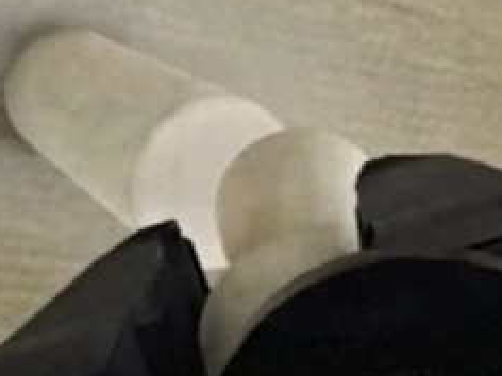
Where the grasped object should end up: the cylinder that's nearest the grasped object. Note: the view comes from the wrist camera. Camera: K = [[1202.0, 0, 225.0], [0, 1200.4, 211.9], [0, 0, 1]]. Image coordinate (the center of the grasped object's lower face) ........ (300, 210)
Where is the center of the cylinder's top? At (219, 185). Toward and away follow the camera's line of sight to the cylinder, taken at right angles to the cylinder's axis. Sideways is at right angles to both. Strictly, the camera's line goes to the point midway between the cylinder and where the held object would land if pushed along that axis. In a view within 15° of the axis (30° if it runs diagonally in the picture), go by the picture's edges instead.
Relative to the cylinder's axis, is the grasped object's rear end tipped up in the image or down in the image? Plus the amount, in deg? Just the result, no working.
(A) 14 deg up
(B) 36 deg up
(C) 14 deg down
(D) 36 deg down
C
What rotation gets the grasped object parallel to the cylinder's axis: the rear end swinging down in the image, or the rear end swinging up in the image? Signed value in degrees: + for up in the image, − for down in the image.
14
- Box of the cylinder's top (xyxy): [134, 97, 299, 271]
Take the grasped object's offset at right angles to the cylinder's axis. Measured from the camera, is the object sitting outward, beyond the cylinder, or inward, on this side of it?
Inward
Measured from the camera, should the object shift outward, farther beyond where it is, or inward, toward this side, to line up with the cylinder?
Outward
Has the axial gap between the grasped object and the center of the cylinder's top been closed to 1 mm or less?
No
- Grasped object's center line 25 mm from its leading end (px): (300, 266)
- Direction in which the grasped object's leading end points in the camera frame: [0.06, -0.27, 0.96]
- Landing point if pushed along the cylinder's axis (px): (221, 164)
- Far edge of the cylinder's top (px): (286, 225)
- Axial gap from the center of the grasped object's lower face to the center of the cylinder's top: 0.029 m
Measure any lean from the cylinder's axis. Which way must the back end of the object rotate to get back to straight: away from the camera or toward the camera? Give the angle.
Away from the camera, 23°
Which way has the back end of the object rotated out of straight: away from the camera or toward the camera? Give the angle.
Toward the camera, 23°
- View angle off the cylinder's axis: 27 deg
